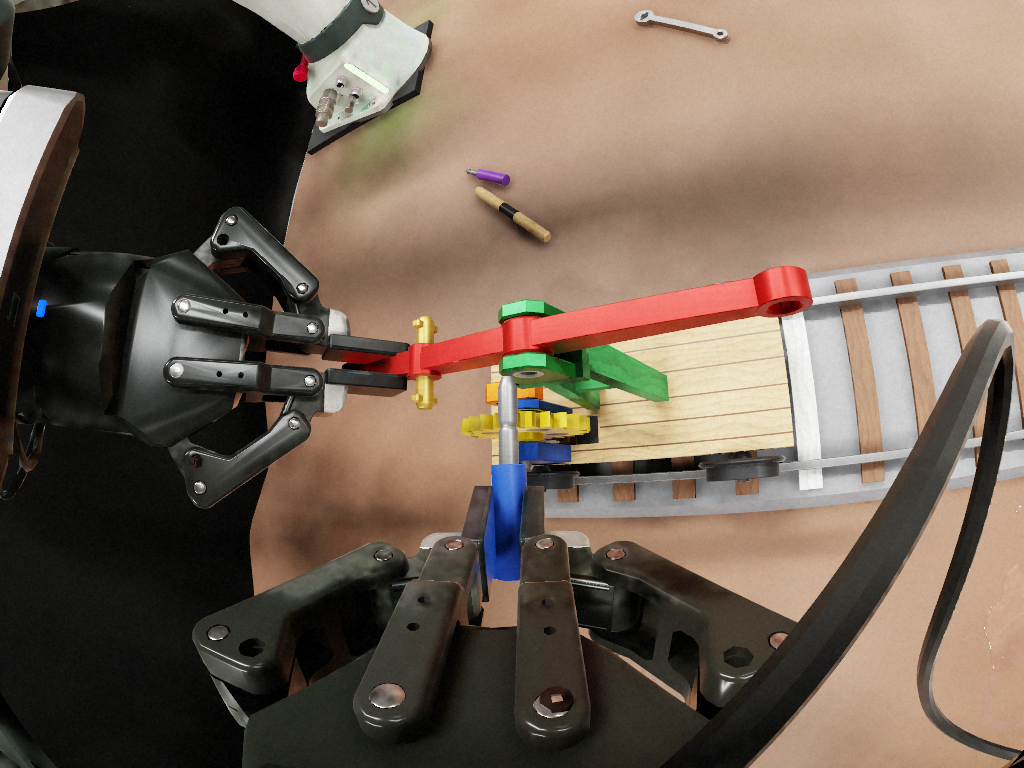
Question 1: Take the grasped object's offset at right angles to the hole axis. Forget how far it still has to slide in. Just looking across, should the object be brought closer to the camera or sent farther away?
farther away
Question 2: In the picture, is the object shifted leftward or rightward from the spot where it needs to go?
It's shifted leftward.
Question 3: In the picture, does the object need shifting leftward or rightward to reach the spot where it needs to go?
It needs shifting rightward.
